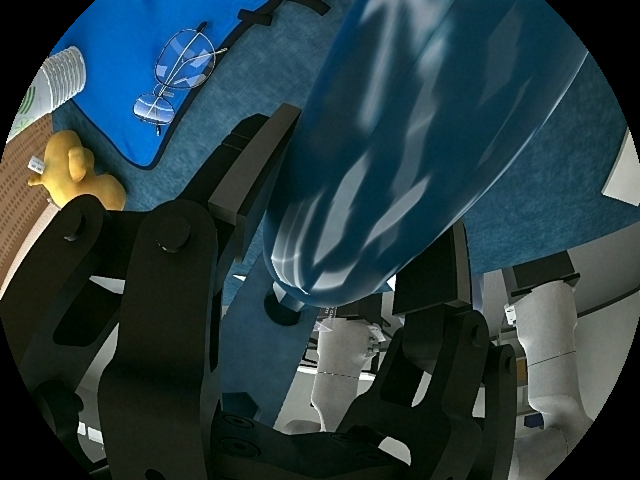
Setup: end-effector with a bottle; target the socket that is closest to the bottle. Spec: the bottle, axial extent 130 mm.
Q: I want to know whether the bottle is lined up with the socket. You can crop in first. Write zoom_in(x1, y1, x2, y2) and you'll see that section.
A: zoom_in(200, 120, 480, 400)
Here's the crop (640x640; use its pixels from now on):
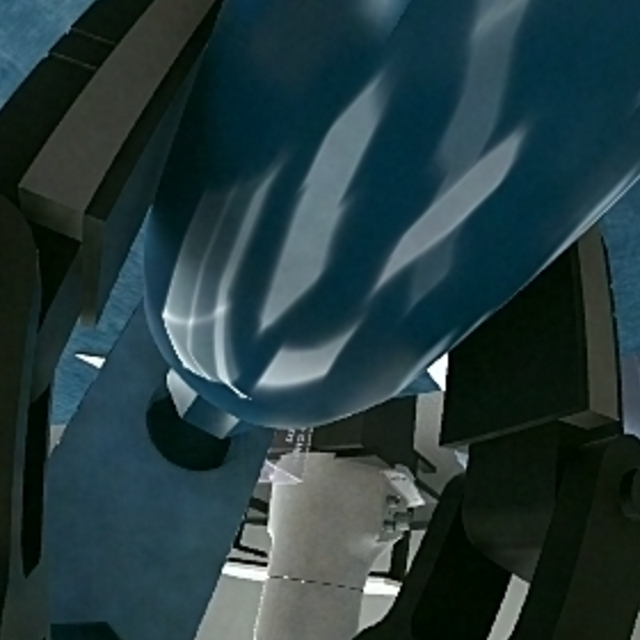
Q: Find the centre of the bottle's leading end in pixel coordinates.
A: [219, 386]
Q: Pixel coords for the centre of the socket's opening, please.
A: [199, 418]
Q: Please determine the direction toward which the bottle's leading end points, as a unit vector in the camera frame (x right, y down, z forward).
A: [-0.37, 0.58, 0.72]
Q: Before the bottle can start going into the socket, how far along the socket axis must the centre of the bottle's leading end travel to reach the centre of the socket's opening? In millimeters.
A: 12 mm
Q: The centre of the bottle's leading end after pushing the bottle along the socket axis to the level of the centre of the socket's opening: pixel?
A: [206, 405]
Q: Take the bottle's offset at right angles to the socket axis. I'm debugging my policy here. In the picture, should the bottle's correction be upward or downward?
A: Downward
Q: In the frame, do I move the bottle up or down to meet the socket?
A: down
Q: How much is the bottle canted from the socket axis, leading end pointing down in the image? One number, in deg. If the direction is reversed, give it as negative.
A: 5
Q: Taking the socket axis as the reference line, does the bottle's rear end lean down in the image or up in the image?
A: up
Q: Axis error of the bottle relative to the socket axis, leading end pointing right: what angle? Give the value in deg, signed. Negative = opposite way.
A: -3
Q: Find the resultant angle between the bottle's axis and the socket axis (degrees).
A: 6
